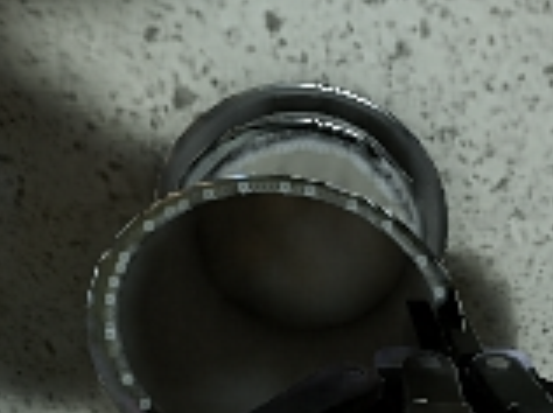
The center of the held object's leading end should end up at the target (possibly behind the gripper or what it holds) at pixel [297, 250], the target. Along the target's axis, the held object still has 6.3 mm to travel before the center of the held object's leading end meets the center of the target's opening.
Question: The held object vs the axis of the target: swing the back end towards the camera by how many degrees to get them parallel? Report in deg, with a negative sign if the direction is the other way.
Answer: -1
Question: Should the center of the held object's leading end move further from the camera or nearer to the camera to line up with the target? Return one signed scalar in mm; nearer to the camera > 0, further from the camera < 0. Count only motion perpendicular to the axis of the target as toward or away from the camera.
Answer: -8.9
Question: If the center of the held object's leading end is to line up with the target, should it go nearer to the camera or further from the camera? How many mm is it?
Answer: 8.9 mm further
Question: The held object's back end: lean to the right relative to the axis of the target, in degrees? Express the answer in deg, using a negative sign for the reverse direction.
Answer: -1
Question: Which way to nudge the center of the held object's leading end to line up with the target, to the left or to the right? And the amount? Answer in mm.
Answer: 1.3 mm left
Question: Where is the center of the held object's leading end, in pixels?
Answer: [302, 238]
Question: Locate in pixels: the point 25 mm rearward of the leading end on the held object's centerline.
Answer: [296, 266]
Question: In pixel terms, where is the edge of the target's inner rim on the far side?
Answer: [279, 350]
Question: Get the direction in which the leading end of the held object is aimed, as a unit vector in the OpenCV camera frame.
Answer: [0.02, -0.46, 0.89]
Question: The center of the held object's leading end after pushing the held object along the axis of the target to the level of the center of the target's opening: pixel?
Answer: [304, 232]
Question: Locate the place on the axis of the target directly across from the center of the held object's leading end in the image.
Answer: [296, 257]
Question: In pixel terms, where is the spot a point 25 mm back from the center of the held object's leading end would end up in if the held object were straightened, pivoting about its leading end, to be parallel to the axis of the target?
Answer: [298, 267]
